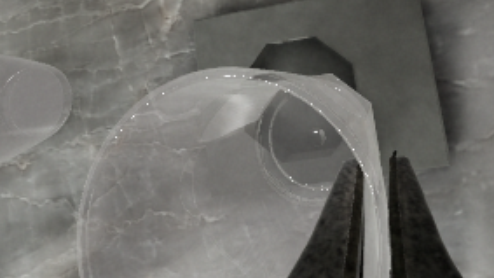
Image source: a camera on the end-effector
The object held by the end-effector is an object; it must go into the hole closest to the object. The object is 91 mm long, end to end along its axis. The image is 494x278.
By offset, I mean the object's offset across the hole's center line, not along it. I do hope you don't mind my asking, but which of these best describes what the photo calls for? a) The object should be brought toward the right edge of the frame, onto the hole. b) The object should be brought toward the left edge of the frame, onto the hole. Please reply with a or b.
b

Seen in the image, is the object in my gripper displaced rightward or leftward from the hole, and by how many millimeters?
Rightward, 11.3 mm

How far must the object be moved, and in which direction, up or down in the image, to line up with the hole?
19.2 mm up
